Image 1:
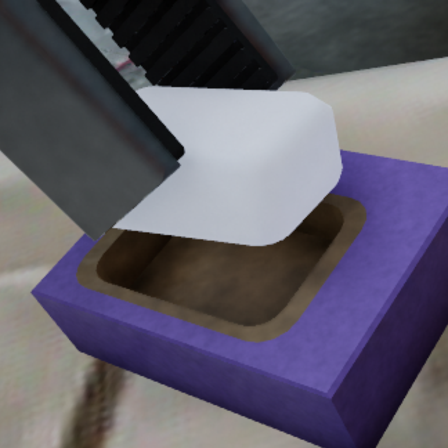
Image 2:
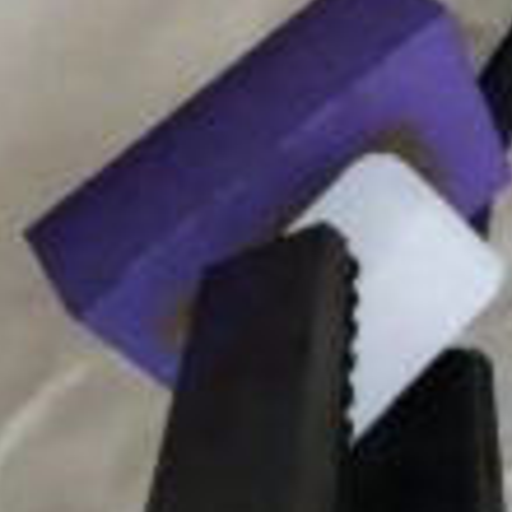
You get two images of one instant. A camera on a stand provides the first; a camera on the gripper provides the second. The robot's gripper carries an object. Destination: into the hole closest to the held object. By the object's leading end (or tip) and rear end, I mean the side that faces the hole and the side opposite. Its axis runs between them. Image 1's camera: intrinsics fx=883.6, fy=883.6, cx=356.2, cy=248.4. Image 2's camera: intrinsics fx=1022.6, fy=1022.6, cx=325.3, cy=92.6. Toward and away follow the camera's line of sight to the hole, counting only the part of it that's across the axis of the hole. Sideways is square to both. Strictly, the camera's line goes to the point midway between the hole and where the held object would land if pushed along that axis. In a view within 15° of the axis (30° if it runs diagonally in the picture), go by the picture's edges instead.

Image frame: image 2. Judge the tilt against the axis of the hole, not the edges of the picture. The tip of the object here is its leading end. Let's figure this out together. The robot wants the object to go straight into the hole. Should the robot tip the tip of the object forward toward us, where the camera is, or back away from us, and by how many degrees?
Forward toward us, 16 degrees.

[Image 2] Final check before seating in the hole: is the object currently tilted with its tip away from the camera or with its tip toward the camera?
It is tilted with its tip 16° away from the camera.

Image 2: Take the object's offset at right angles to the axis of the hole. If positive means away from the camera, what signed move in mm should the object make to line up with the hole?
+3.8 mm

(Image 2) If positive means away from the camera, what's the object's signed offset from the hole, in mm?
-3.8 mm

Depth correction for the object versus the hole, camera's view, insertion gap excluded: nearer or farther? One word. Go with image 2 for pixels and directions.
farther

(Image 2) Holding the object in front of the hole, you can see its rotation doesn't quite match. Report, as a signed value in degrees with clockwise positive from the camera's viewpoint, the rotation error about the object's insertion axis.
-9 degrees
